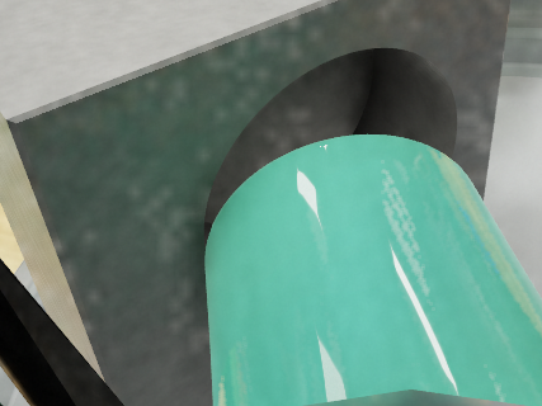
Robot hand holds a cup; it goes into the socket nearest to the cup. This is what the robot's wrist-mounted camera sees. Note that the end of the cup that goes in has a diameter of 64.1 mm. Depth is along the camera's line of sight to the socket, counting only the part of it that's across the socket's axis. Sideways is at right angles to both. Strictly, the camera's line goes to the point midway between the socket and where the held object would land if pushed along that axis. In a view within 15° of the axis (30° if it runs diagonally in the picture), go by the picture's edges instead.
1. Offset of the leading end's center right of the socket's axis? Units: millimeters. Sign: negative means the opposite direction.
-5.8

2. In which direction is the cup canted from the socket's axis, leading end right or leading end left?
right

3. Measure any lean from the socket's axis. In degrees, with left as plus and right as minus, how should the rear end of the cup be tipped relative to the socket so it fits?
-19.7°

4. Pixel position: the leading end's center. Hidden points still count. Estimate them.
(341, 230)

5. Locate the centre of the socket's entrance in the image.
(337, 188)

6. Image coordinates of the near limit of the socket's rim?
(262, 107)

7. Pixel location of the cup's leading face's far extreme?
(395, 292)

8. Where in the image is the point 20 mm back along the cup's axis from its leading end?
(363, 303)

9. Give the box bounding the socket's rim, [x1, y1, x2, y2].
[204, 48, 456, 305]

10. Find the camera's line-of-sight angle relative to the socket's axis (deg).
51.2

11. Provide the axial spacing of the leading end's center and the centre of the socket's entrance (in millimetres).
10.7

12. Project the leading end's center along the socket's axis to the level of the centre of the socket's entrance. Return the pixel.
(314, 202)
